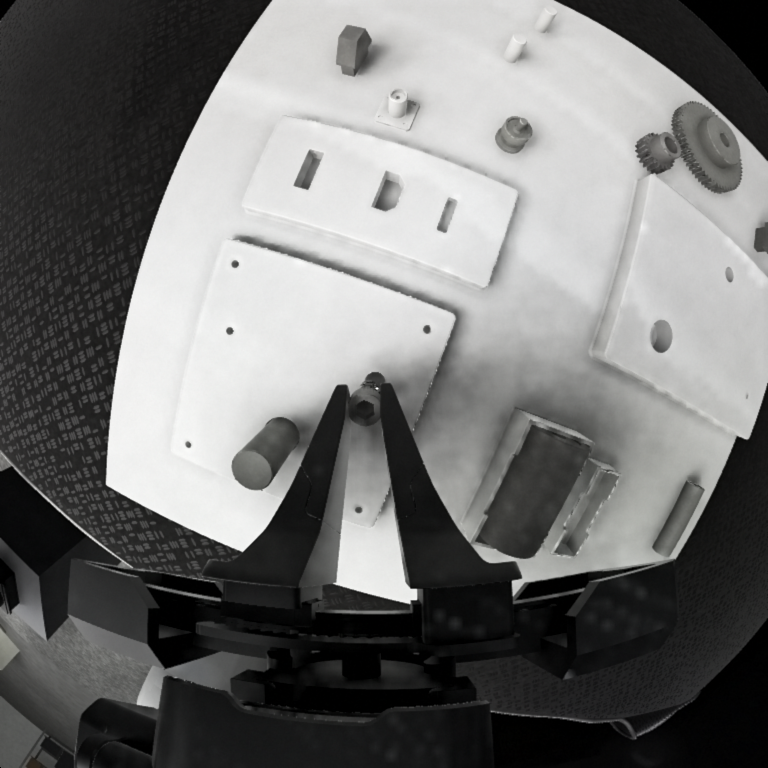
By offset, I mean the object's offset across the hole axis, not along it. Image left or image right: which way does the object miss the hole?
Image left
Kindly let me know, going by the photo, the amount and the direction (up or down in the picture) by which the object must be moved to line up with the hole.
Up, 2.8 mm
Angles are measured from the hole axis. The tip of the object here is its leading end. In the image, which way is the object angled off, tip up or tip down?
Tip up
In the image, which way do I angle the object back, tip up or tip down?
Tip down
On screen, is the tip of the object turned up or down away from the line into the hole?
up
